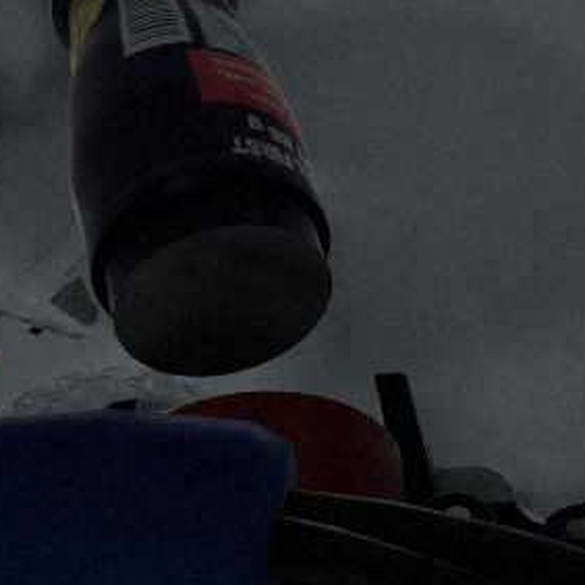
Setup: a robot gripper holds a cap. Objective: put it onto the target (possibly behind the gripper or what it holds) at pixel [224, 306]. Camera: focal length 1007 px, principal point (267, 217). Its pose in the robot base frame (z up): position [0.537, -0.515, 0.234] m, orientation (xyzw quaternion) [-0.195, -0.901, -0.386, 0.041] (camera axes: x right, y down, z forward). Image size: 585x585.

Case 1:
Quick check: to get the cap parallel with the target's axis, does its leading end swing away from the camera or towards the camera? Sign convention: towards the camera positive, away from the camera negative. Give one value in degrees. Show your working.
If it were straight, the cap would be seen about 59° from end-on
It's seen about 58° from end-on
Its back end leans 59 - 58 = 1° towards the camera, so its leading end points away from the camera
Answer: 1

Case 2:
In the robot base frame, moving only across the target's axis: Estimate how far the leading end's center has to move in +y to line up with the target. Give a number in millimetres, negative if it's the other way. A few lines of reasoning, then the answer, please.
Move right ≈ 1.7 mm, along [-0.98, 0.20, 0.00]
Move away from the camera ≈ -12.6 mm, along [0.20, 0.98, 0.00]
y: 1.7 × 0.2 + -12.6 × 0.98 = -12.0 mm
Answer: -12.0

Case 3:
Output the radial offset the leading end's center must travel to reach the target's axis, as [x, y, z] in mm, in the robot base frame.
[-4.2, -12.0, 0.0]

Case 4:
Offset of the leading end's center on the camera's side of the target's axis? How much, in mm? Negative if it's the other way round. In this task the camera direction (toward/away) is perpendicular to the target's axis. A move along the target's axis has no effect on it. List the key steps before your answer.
Leading end at (258, 476), target at (224, 306)
Gap along the axis ≈ 29.2 mm
Pushed straight on, it lands at (226, 348)
Its miss has a component of 41.4 px away from the camera
Scale that way ≈ 3.28 px/mm
Offset = 41.4 / 3.28 = 12.6 mm
Answer: -12.6

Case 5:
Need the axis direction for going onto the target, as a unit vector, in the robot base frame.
[0.00, 0.00, -1.00]

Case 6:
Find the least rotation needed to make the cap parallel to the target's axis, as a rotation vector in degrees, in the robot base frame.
[-4, -9, 0]

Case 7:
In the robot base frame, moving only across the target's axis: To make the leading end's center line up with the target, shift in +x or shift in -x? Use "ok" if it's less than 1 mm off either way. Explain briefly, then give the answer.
Move right ≈ 1.7 mm, along [-0.98, 0.20, 0.00]
Move away from the camera ≈ -12.6 mm, along [0.20, 0.98, 0.00]
x: 1.7 × -0.98 + -12.6 × 0.2 = -4.2 mm
Answer: -x

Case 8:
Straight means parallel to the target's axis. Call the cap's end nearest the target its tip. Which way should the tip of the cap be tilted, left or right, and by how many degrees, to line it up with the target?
Left, 10 degrees
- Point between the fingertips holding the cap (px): (260, 416)
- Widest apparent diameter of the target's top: 222 px
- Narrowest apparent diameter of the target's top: 143 px
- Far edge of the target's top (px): (241, 371)
